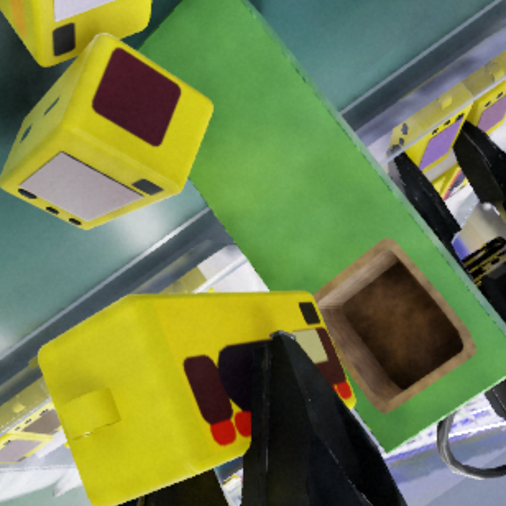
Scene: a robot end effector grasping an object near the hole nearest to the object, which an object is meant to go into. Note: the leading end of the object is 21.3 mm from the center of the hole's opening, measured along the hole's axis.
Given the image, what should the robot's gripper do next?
Tilt the object's rear end 7.3° right, pivoting on its leading end. Turn it 13.0° counterclockwise, as seen from its rear end. Shift the object 14.7 mm right and 7.6 mm toward the top of the picture. Then guide it straight in.

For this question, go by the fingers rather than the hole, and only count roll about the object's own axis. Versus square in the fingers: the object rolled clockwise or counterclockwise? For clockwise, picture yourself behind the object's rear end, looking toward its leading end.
counterclockwise

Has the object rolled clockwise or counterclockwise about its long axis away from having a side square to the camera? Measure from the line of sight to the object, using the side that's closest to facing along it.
counterclockwise
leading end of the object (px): [295, 364]
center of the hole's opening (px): [386, 326]
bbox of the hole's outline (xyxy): [310, 244, 469, 405]
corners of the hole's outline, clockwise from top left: [310, 307], [391, 244], [469, 345], [382, 405]
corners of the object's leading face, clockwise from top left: [236, 327], [312, 288], [360, 403], [279, 435]
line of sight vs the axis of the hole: 10.8°
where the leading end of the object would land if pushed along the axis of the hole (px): [323, 357]
